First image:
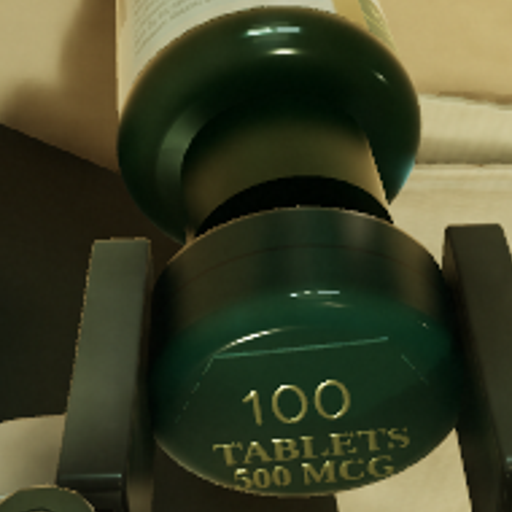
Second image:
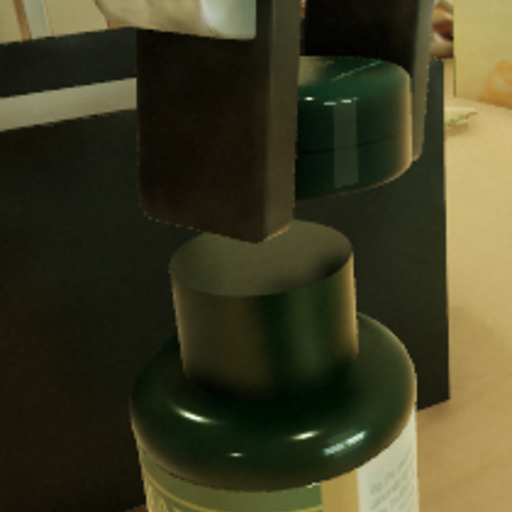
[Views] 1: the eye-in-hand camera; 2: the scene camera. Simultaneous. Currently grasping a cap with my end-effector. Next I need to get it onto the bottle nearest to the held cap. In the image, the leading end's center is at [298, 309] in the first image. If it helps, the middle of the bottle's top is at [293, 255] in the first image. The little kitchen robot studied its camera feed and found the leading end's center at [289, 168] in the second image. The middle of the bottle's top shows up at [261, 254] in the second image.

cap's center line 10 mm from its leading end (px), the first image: [304, 374]
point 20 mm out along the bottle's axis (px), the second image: [250, 140]
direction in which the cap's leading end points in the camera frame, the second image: [0.05, 0.96, 0.27]
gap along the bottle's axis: 15.4 mm
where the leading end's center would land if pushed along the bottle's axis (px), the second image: [296, 255]
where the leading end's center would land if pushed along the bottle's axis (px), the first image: [281, 226]

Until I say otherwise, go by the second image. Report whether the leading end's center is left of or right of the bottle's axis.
right

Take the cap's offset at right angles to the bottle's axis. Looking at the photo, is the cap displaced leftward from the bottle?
No

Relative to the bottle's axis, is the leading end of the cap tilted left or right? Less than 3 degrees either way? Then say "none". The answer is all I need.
none

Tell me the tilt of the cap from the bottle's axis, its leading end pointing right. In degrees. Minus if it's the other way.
-0.7

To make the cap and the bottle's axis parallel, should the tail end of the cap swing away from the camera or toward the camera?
toward

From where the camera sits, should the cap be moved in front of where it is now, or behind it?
behind

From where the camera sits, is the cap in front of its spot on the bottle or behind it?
in front

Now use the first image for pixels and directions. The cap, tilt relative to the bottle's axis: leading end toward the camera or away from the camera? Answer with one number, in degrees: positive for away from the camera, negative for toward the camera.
-1.4

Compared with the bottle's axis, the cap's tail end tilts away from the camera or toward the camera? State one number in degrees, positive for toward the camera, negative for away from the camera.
-1.4
